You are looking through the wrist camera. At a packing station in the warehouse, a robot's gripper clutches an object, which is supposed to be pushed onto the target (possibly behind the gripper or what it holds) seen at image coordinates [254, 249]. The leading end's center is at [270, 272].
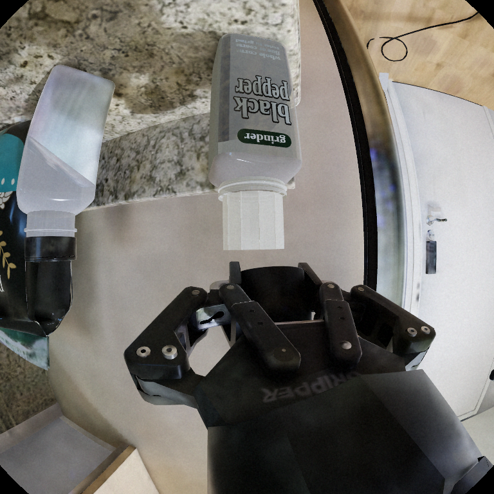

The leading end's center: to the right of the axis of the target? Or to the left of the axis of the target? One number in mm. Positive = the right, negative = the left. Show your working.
Leading end at [270, 272], target at [254, 249]
Gap along the axis ≈ 16.4 mm
Pushed straight on, it lands at [270, 249]
Its miss has a component of 15.9 px to the right
Scale that way ≈ 1.45 px/mm
Offset = 15.9 / 1.45 = 11.0 mm
So: 11.0
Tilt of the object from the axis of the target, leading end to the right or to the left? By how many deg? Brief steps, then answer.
Leading end at [270, 272]
30 mm back along its center line: [272, 315]
If it were straight, that would be at [270, 313]
The difference has a component of 1.8 px to the right
At about 1.42 px/mm, that's 1.8 / 1.42 = 1.3 mm
Its back end leans asin(1.3 / 30) = 2° that way, so its leading end points to the left
So: 2° left
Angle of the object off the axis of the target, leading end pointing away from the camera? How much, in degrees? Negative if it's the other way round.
16
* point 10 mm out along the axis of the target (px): [254, 264]
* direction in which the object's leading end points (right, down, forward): [-0.04, -0.96, 0.27]
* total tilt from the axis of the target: 16°
